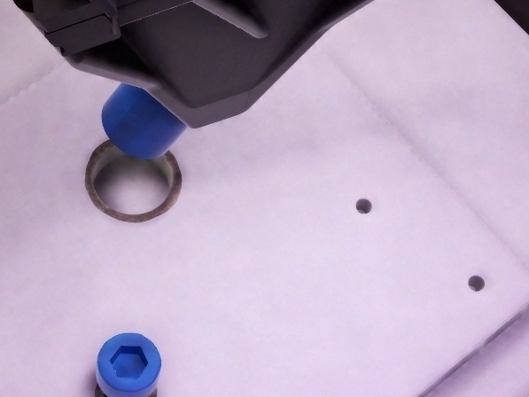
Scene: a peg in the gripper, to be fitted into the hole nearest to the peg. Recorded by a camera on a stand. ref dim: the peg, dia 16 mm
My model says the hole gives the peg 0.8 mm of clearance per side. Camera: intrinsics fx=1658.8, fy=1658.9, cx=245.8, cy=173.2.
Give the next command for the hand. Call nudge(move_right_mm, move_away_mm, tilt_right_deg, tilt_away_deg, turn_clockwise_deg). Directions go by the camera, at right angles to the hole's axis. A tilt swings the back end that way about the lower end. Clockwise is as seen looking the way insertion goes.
nudge(0.3, 3.9, -22, -10, 0)
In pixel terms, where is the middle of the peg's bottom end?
x=136, y=126
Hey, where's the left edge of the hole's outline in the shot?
x=92, y=174
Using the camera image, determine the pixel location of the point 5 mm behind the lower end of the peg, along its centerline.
x=147, y=114
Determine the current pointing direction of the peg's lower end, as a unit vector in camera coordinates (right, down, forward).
[-0.47, 0.49, 0.73]
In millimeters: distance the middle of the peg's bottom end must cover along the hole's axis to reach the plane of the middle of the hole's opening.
33.2 mm
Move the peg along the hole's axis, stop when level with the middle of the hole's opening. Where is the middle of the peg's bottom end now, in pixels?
x=130, y=193
